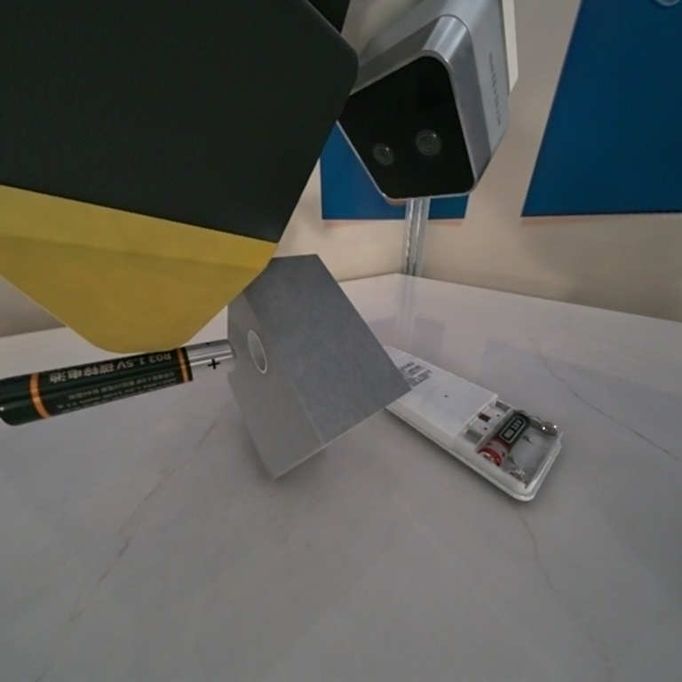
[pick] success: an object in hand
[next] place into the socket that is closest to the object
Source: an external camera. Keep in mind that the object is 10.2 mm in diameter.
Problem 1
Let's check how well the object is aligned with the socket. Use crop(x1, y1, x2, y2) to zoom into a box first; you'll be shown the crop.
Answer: crop(50, 260, 310, 520)
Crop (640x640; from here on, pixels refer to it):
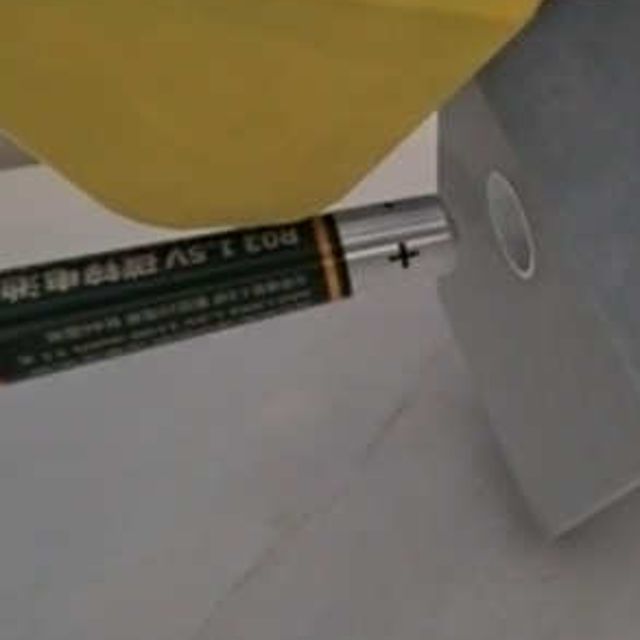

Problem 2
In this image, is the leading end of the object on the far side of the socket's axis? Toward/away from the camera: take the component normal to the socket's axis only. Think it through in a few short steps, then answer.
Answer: Leading end at (455, 230), socket at (509, 225)
Gap along the axis ≈ 5.8 mm
Pushed straight in, it lands at (500, 216)
Its miss has a component of 6.4 px to the far side
Scale that way ≈ 2.12 px/mm
Offset = 6.4 / 2.12 = 3.0 mm
Answer: yes

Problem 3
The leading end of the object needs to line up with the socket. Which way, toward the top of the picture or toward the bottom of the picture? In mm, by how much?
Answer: down, 1.5 mm

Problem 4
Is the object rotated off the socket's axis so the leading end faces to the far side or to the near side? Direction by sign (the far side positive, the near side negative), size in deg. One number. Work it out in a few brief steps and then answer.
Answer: If it were straight, the object would be seen about 79° from end-on
It's seen about 77° from end-on
Its rear end leans 79 - 77 = 2° to the near side, so its leading end points to the far side
Answer: 2
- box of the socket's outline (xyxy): [490, 179, 530, 271]
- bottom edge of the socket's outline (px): (524, 272)
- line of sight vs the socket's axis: 75°
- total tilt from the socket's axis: 5°
